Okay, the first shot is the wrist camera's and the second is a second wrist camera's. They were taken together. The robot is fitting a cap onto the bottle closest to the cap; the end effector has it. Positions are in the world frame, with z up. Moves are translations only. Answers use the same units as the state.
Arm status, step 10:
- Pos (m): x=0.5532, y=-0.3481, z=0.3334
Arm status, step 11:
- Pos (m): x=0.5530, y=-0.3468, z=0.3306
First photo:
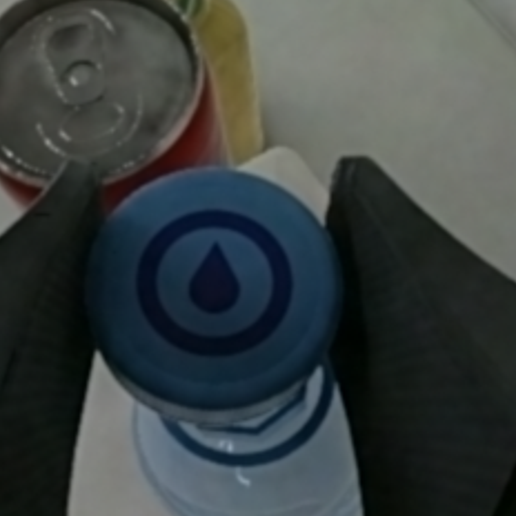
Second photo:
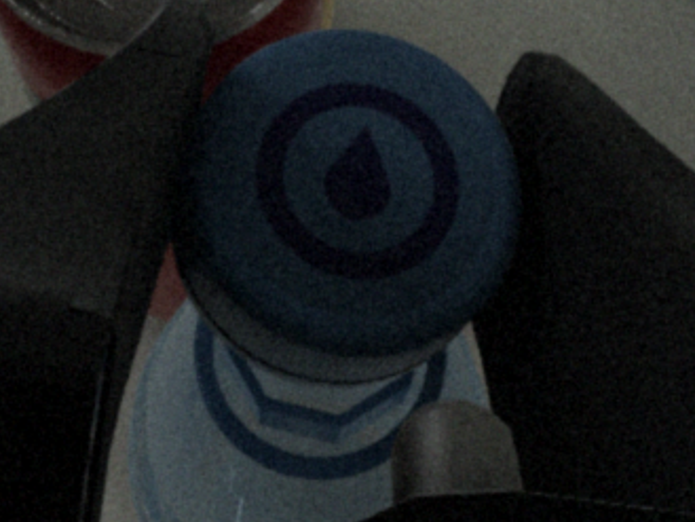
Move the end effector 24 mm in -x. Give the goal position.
x=0.5290, y=-0.3468, z=0.3306

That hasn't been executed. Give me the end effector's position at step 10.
x=0.5532, y=-0.3481, z=0.3334
